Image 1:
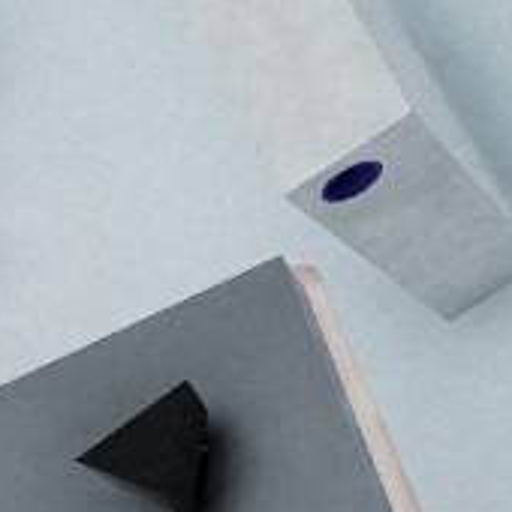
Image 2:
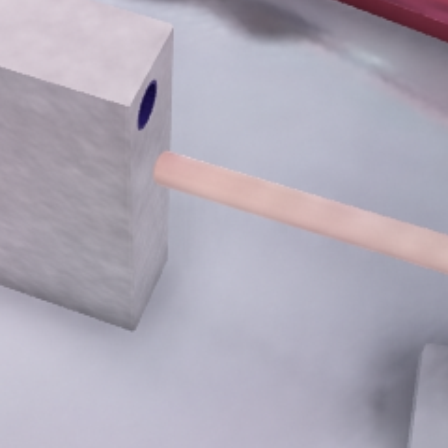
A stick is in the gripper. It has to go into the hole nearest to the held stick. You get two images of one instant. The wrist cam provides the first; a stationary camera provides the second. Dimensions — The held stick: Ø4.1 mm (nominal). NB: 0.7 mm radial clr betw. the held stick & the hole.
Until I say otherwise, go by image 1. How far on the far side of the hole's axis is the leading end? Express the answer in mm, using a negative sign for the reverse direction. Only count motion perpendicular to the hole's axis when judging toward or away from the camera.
1
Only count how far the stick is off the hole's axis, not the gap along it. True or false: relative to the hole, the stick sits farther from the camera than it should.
True
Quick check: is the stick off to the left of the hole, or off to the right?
It's off to the left.
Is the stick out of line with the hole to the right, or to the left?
left
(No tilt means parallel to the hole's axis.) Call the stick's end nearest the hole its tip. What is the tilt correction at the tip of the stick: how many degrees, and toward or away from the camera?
6.1° toward the camera
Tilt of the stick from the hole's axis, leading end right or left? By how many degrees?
Right, 5.5°
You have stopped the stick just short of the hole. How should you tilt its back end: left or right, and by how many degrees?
Right, 5.5°
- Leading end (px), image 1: (296, 274)
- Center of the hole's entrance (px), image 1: (351, 181)
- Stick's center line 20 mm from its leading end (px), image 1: (372, 452)
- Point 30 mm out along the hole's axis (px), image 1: (501, 444)
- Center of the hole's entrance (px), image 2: (147, 105)
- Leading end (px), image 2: (159, 166)
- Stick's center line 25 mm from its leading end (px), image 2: (360, 228)
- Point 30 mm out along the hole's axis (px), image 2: (377, 176)
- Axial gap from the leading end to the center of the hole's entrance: 5 mm
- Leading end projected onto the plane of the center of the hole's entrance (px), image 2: (118, 154)
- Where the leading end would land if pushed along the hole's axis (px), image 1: (271, 230)
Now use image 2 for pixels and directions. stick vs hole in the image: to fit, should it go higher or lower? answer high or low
high
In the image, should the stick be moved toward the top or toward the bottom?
Top
